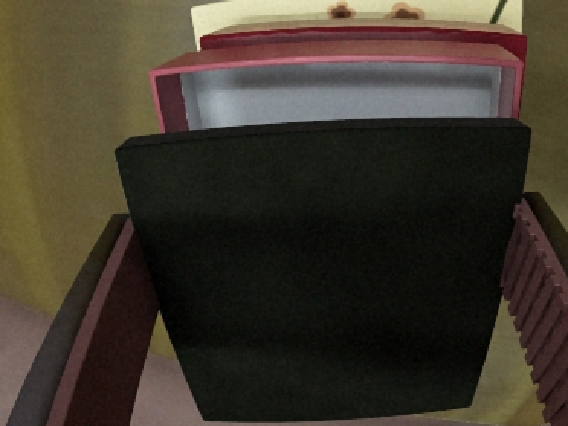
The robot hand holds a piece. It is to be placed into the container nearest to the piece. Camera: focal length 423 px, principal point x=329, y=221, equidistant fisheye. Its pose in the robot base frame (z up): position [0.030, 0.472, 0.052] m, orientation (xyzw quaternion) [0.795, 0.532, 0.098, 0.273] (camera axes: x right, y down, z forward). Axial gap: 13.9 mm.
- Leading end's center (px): x=330, y=293
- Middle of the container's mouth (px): x=333, y=231
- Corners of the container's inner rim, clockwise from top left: x=153, y=74, x=517, y=66, x=469, y=347, x=219, y=332
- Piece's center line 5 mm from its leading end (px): x=331, y=307
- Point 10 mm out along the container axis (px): x=328, y=255
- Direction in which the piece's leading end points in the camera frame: [-0.03, -0.48, 0.88]
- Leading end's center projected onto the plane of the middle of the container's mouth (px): x=338, y=256
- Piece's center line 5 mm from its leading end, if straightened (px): x=327, y=308
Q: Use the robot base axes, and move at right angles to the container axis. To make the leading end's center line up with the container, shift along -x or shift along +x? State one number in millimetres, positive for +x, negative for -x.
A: -7.5
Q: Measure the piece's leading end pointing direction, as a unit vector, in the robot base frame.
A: [0.00, -0.18, -0.98]
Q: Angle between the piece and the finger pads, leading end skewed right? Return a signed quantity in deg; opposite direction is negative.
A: -1
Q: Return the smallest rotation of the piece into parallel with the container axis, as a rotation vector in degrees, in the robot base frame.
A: [10, 0, 0]
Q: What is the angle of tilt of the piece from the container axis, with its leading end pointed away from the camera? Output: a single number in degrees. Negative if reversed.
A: 6
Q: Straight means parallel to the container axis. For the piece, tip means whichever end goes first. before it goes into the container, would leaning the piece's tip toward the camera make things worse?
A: no
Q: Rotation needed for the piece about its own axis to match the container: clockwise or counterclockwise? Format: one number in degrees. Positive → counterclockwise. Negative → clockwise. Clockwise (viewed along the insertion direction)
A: 0
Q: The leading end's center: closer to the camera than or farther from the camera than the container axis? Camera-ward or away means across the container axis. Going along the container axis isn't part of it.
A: Farther
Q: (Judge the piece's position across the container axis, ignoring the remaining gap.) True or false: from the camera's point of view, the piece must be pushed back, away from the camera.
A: False
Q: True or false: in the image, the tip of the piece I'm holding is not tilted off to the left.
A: False
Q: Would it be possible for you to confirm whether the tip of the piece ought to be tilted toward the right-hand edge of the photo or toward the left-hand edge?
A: It ought to be tilted toward the right-hand edge.
